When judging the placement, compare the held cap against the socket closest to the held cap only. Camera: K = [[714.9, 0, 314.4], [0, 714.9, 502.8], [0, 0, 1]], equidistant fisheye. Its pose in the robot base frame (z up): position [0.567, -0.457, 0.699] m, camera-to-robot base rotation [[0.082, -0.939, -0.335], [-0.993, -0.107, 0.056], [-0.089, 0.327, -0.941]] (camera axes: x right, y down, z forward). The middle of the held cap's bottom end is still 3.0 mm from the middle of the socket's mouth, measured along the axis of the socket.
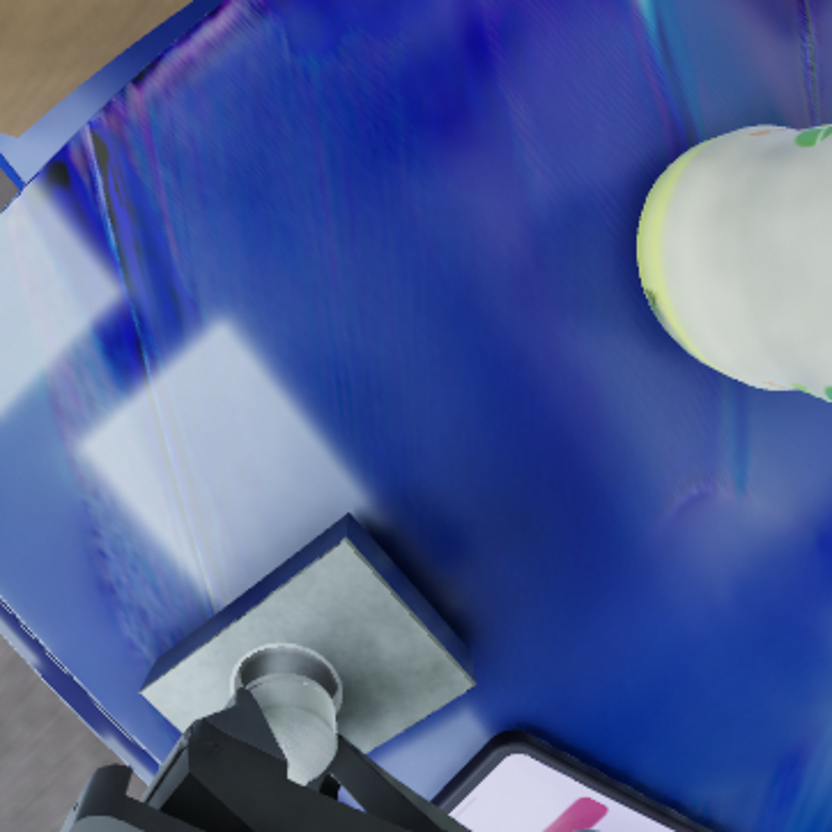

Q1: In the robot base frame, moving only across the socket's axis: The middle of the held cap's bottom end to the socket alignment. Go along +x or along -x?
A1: +x

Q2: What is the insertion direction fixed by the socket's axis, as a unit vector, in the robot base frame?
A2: [0.00, 0.00, -1.00]

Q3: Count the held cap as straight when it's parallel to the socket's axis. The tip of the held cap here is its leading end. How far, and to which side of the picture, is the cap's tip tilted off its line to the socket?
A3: 7° to the left

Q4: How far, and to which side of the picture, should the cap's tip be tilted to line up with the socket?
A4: 7° to the right

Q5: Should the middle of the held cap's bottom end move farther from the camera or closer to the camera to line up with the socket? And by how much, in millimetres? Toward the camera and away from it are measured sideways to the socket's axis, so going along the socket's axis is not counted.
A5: 6.9 mm closer

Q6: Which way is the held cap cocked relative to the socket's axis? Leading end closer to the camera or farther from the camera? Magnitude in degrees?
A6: 2° farther

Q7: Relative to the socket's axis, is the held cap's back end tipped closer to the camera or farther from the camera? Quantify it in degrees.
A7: 2° closer

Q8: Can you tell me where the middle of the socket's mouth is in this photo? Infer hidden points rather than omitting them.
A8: x=285, y=691

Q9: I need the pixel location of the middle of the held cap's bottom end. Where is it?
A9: x=283, y=715

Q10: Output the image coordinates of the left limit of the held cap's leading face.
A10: x=233, y=707

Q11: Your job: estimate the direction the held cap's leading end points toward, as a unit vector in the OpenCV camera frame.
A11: [-0.03, -0.32, 0.95]

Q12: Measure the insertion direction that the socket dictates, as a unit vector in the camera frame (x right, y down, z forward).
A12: [0.09, -0.33, 0.94]

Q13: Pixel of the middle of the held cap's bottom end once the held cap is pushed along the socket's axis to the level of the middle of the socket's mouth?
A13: x=285, y=710

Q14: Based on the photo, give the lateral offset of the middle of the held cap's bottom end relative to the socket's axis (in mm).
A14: 6.9
